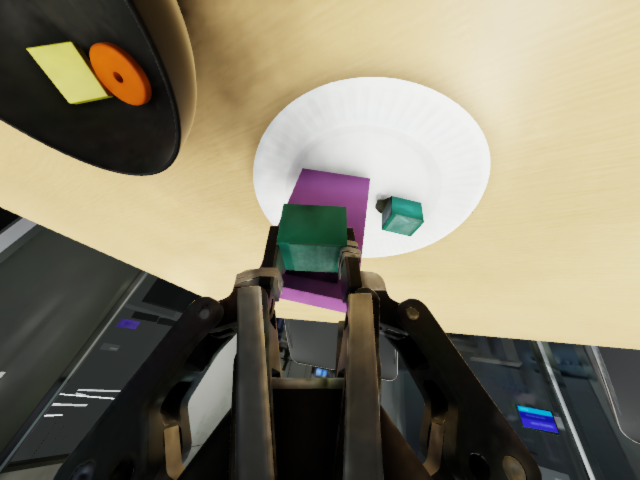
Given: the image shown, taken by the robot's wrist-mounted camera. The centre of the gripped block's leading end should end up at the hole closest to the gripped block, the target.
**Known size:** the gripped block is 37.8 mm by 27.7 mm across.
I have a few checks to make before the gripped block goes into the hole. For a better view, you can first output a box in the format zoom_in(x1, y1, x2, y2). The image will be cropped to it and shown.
zoom_in(260, 190, 370, 300)
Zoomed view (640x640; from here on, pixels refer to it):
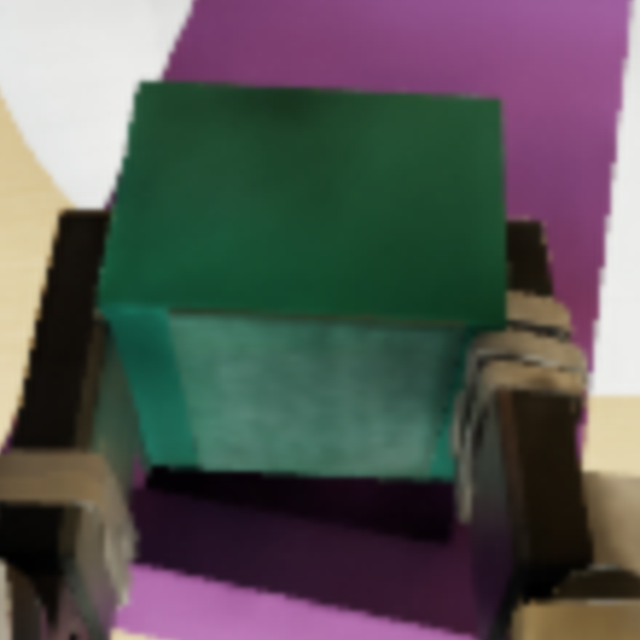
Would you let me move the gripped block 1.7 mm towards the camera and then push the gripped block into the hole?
No. Tilt the gripped block's rear end 4° away from the camera, pivoting on its leading end. Turn it 10° clockwise, as seen from its rear end. Then make that move, and push it straight in.
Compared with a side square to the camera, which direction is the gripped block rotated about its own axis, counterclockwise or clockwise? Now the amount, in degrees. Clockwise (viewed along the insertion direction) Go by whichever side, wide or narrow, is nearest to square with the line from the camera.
3° clockwise
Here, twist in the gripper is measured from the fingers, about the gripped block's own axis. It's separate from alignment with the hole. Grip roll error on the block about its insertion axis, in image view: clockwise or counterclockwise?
clockwise
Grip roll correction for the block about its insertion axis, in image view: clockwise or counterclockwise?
counterclockwise
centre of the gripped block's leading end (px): (309, 376)
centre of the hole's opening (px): (308, 401)
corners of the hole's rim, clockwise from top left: (185, 270), (490, 328), (451, 552), (108, 480)
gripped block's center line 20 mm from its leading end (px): (308, 295)
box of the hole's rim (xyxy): [108, 270, 490, 552]
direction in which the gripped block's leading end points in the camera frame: [-0.03, 0.51, 0.86]
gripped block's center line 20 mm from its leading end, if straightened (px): (307, 285)
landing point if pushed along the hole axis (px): (309, 389)
